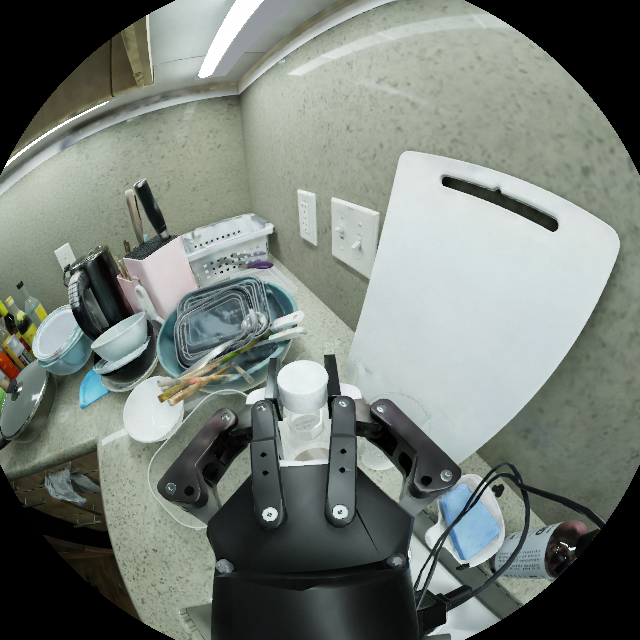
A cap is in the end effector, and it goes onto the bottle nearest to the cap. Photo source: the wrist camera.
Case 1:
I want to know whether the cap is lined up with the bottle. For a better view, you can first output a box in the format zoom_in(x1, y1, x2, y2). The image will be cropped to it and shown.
zoom_in(260, 350, 360, 450)
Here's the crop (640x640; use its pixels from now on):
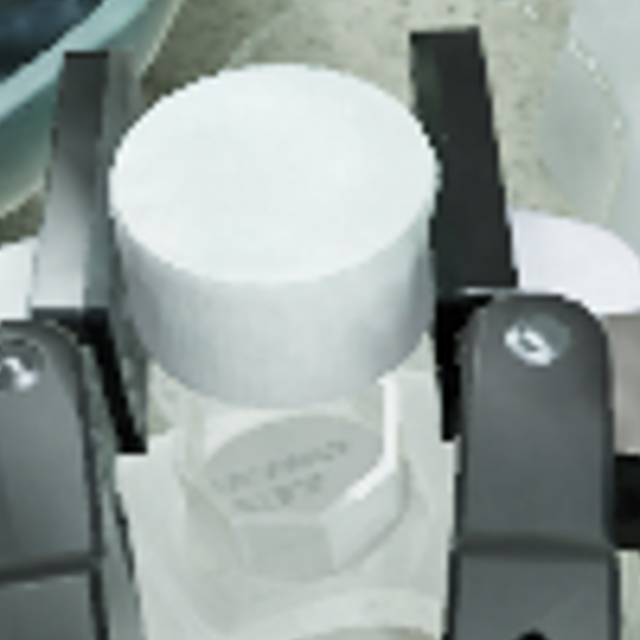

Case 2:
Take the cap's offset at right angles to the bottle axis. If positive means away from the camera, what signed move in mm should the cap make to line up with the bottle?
-6.2 mm

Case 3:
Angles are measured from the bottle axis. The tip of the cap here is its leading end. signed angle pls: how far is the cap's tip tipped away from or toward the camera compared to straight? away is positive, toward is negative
-12°

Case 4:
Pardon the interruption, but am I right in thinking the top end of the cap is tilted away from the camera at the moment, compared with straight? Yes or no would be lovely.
Yes

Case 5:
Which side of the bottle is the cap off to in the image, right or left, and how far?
Right, 2.1 mm

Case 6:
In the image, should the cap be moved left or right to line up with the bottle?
Left
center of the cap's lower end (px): [283, 289]
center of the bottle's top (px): [286, 423]
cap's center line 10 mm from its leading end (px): [276, 218]
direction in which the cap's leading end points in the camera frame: [0.03, 0.87, 0.50]
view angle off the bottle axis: 26 degrees
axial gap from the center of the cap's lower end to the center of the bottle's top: 17.2 mm
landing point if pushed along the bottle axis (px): [296, 369]
